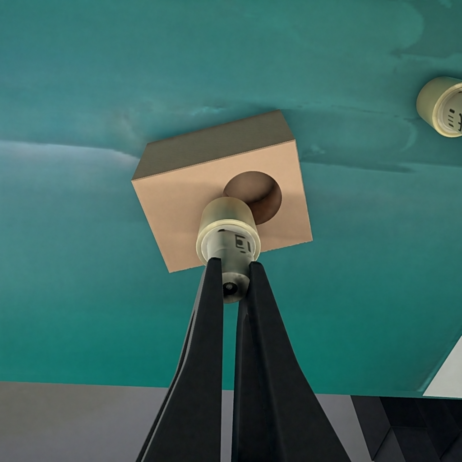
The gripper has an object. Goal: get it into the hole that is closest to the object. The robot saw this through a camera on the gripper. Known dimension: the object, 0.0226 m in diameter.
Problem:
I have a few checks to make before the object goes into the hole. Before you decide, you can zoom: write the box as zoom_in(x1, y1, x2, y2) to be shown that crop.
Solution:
zoom_in(130, 120, 350, 340)
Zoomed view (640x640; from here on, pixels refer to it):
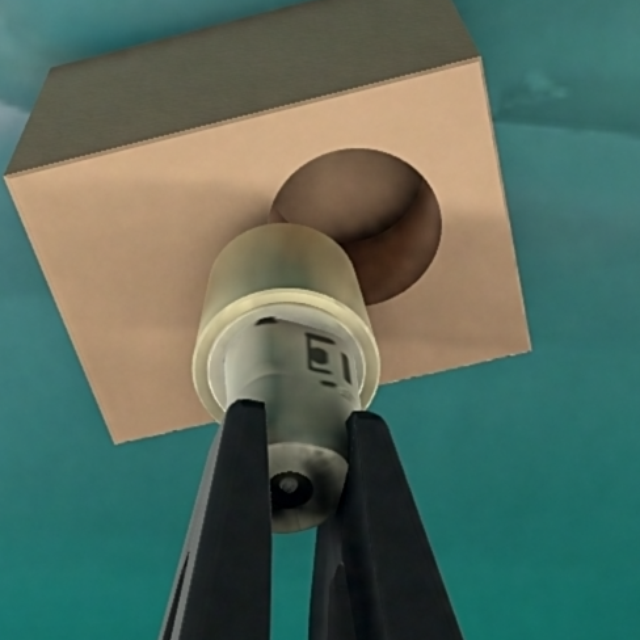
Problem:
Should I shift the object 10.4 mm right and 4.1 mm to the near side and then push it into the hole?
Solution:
Yes. It's already straight, so go ahead.
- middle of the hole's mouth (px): [354, 230]
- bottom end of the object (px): [282, 289]
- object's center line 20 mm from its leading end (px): [286, 374]
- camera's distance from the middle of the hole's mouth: 15.9 cm
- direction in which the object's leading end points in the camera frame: [-0.03, -0.53, 0.85]
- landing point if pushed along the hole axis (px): [281, 265]
